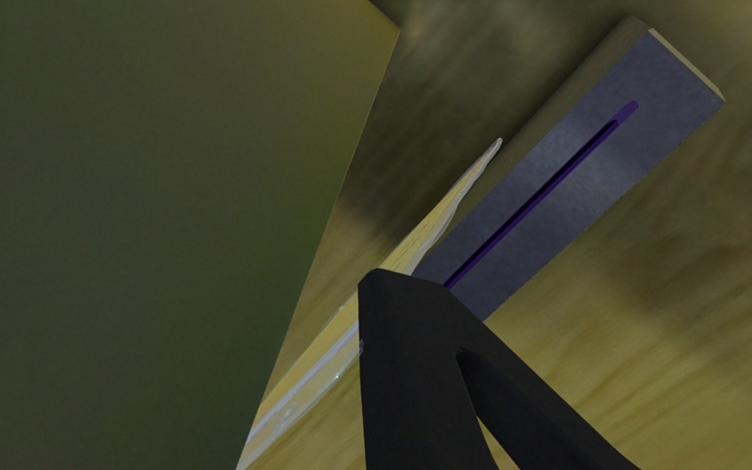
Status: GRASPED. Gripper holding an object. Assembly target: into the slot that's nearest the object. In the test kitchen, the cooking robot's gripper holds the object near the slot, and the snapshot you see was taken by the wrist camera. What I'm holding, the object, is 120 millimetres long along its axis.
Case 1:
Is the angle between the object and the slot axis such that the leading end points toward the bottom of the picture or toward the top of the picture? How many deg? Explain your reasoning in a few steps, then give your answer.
Leading end at [414, 230]
50 mm back along its center line: [355, 306]
If it were straight, that would be at [340, 290]
The difference has a component of 13.4 px toward the bottom of the picture
At about 4.18 px/mm, that's 13.4 / 4.18 = 3.2 mm
Its back end leans asin(3.2 / 50) = 4° that way, so its leading end points toward the top of the picture
Final answer: 4 degrees up
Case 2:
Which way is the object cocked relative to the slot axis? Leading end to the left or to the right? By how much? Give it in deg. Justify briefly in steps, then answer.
Leading end at [414, 230]
50 mm back along its center line: [355, 306]
If it were straight, that would be at [340, 290]
The difference has a component of 14.8 px to the right
At about 4.15 px/mm, that's 14.8 / 4.15 = 3.6 mm
Its back end leans asin(3.6 / 50) = 4° that way, so its leading end points to the left
Final answer: 4 degrees left
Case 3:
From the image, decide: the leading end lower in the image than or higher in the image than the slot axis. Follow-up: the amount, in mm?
4.3 mm lower
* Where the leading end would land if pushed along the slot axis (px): [419, 226]
